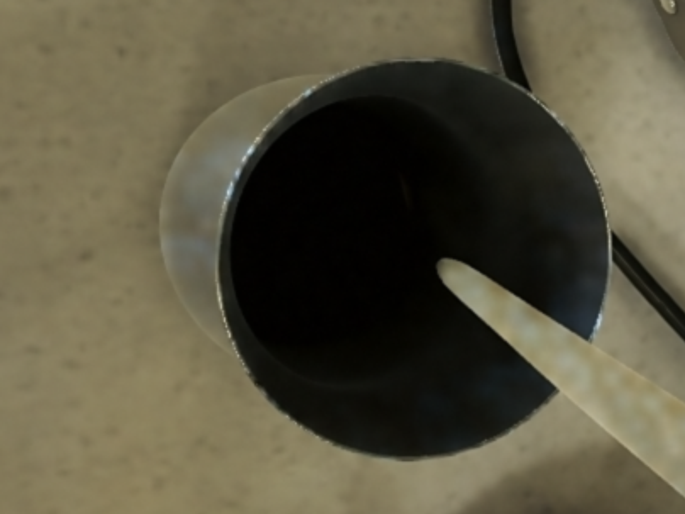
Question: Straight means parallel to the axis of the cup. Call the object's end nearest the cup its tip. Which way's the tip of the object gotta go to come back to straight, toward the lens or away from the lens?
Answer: Toward

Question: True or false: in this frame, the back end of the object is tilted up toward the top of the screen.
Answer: False
